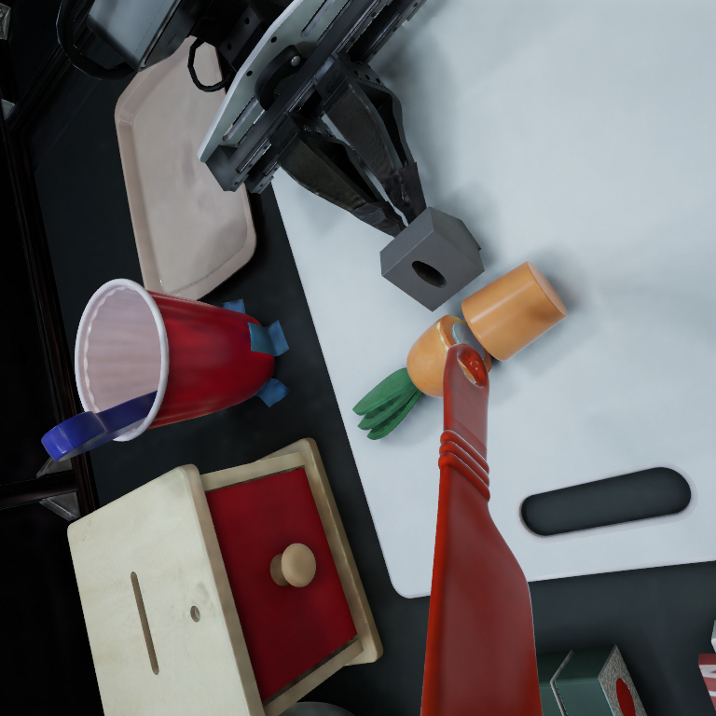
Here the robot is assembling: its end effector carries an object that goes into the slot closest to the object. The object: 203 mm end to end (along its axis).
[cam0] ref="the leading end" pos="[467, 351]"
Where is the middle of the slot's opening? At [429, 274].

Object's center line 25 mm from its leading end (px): [467, 386]
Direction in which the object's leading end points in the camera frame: [0.15, -0.54, 0.83]
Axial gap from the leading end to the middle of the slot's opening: 67.9 mm
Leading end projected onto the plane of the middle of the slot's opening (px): [445, 255]
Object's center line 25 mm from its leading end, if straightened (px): [477, 398]
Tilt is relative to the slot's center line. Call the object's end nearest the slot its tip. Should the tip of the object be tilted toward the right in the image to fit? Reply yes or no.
no
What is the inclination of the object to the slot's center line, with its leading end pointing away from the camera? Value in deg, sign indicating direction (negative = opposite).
+15
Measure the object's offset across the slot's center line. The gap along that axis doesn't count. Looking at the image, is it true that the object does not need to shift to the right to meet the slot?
Yes
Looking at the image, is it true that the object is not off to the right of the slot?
No
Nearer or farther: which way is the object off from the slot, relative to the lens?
Nearer
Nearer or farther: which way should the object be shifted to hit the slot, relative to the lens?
Farther
